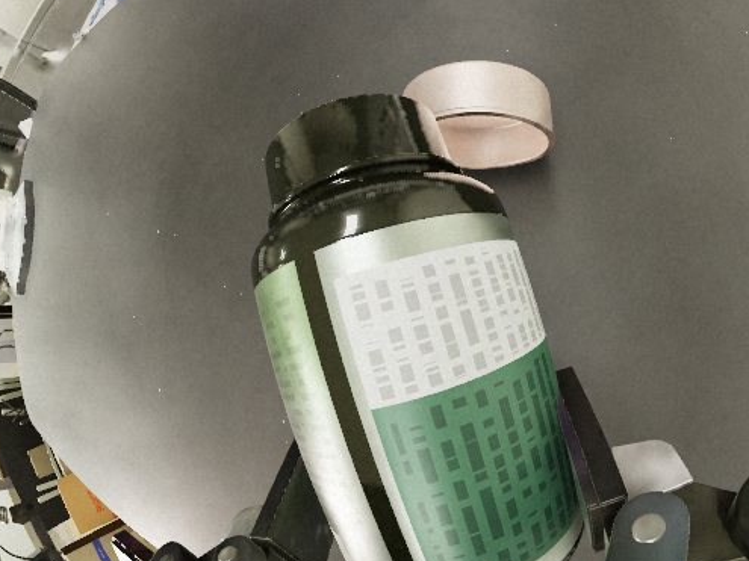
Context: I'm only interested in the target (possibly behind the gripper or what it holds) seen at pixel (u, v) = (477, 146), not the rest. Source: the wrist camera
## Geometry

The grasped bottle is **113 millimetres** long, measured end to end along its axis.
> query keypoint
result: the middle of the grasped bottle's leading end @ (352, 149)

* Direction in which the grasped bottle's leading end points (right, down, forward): [-0.28, -0.95, 0.15]
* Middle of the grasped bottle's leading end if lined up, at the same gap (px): (478, 176)
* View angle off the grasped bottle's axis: 60°
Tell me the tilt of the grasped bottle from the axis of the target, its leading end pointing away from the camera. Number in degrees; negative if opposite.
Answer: 7
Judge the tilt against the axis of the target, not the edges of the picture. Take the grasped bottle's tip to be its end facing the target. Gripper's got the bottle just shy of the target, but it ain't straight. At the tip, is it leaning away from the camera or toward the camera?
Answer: Away
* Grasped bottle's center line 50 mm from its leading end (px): (403, 330)
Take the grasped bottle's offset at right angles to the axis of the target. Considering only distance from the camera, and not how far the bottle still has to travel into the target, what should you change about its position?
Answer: Move it farther from the camera
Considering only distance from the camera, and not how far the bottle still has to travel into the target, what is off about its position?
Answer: It is too close to the camera
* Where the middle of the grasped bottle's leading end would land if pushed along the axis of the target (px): (354, 114)
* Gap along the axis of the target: 1.09 cm
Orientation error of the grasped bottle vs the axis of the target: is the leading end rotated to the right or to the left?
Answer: Left
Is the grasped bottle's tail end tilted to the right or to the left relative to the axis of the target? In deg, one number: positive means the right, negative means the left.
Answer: 18
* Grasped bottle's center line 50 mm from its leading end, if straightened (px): (346, 335)
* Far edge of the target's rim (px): (468, 167)
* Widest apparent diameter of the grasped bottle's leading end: 176 px
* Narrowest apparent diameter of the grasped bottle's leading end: 88 px
